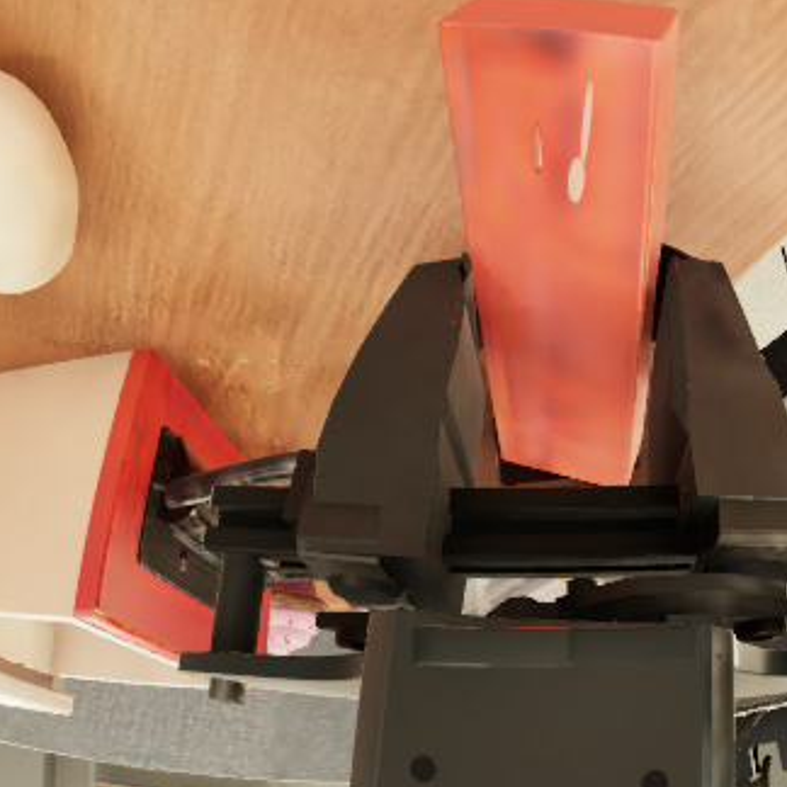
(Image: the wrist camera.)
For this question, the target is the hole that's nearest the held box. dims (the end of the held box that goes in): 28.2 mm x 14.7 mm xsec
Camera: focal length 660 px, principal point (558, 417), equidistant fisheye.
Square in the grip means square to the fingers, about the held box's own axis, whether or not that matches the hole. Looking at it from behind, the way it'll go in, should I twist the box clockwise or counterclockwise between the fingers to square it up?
counterclockwise

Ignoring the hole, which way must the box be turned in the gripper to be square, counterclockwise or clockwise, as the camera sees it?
It must be turned counterclockwise in the gripper.

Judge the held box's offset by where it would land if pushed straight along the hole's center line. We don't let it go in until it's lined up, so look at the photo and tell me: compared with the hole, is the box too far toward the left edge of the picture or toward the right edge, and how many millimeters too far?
Toward the right edge, 1.6 mm

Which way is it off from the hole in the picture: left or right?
Right

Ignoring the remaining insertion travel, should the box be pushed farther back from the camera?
Yes.

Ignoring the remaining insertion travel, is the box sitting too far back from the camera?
No.

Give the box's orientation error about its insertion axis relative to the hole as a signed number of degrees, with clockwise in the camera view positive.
25°

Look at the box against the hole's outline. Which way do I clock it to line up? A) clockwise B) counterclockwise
B

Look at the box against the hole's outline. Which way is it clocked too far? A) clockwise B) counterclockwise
A

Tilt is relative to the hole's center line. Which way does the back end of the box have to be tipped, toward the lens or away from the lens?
Toward the lens
